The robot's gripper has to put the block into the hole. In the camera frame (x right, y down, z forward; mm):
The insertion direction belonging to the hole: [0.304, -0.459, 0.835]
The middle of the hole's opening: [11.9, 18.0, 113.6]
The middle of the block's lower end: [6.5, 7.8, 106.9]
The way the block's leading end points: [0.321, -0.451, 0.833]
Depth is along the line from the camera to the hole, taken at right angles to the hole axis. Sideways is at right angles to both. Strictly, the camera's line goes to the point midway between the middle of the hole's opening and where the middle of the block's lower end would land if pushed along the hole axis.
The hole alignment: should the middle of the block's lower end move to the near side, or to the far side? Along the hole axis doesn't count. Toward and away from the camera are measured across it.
Far side
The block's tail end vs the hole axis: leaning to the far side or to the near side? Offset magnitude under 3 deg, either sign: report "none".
none
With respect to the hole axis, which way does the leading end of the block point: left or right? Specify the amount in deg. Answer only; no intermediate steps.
1 deg right
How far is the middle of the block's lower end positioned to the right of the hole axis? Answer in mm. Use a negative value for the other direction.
-8.0
